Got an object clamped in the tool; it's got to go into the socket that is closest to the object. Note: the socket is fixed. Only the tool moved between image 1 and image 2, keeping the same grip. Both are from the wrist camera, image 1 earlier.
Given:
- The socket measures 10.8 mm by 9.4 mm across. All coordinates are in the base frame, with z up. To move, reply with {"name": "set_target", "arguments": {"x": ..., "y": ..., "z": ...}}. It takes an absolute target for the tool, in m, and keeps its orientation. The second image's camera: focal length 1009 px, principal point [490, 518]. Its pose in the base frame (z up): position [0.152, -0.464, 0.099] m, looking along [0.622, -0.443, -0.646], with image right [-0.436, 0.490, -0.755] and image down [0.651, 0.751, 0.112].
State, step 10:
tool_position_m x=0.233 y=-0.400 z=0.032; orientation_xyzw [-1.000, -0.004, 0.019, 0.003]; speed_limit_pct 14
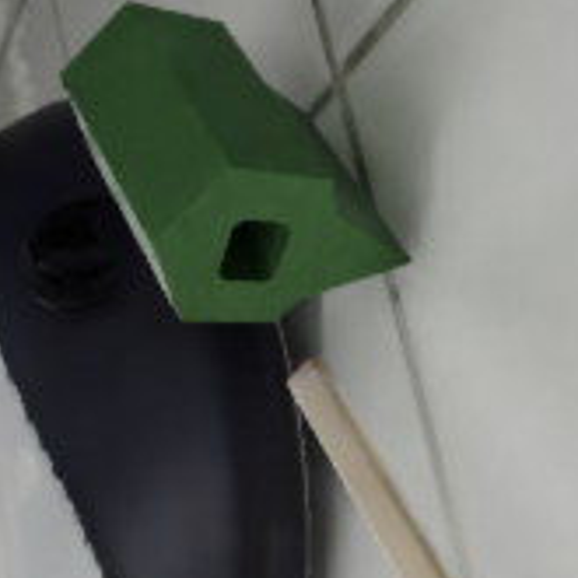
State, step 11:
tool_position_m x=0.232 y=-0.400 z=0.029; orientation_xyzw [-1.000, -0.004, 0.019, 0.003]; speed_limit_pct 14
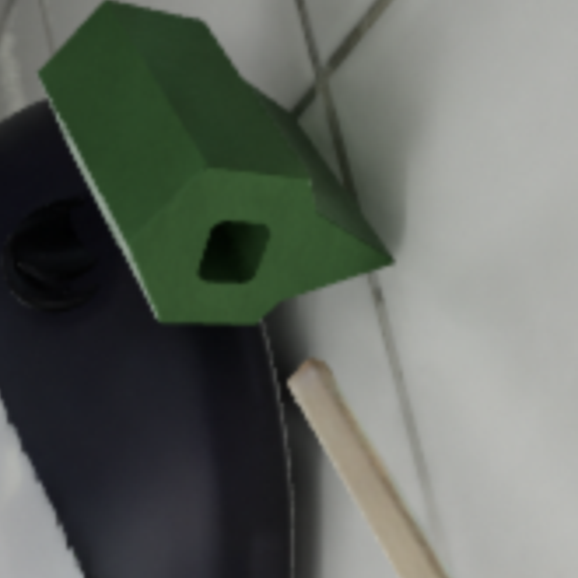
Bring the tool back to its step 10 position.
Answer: {"name": "set_target", "arguments": {"x": 0.233, "y": -0.400, "z": 0.032}}
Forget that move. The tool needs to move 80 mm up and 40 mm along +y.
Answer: {"name": "set_target", "arguments": {"x": 0.232, "y": -0.360, "z": 0.109}}
